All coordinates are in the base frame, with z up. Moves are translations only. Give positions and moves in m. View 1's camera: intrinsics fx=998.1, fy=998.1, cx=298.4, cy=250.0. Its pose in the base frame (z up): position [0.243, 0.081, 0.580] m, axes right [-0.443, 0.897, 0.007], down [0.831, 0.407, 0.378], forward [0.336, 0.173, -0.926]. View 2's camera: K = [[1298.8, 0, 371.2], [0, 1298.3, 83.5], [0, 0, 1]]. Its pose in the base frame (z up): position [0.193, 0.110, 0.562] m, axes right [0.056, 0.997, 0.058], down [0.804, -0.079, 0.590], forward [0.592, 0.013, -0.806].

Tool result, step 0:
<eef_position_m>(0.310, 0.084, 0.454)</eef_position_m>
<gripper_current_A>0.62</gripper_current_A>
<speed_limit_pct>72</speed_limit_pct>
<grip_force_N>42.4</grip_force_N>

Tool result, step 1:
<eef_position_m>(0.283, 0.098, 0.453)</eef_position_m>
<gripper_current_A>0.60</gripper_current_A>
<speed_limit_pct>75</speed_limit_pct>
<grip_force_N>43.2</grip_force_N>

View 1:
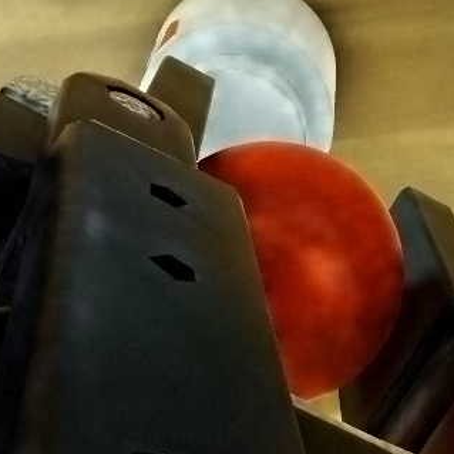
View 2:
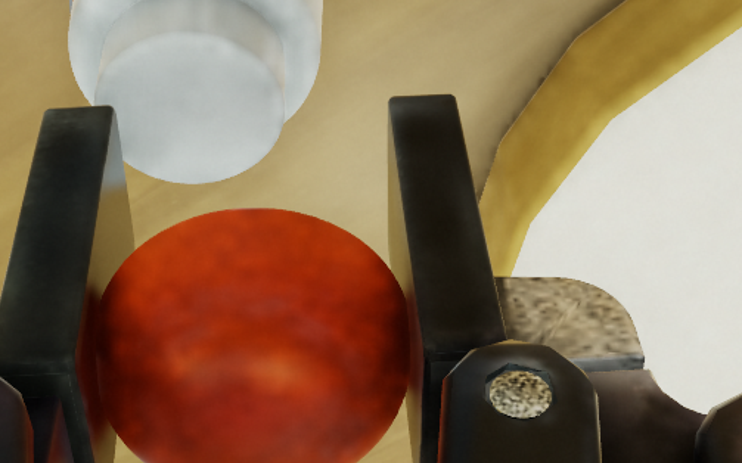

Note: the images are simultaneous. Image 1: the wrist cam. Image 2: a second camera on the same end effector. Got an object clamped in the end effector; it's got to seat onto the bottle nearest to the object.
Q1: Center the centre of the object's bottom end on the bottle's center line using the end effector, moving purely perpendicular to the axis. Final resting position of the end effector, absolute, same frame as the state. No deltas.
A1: (0.282, 0.090, 0.453)
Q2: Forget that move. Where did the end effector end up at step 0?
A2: (0.310, 0.084, 0.454)
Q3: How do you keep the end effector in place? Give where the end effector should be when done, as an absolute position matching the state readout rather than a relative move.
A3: (0.283, 0.098, 0.453)
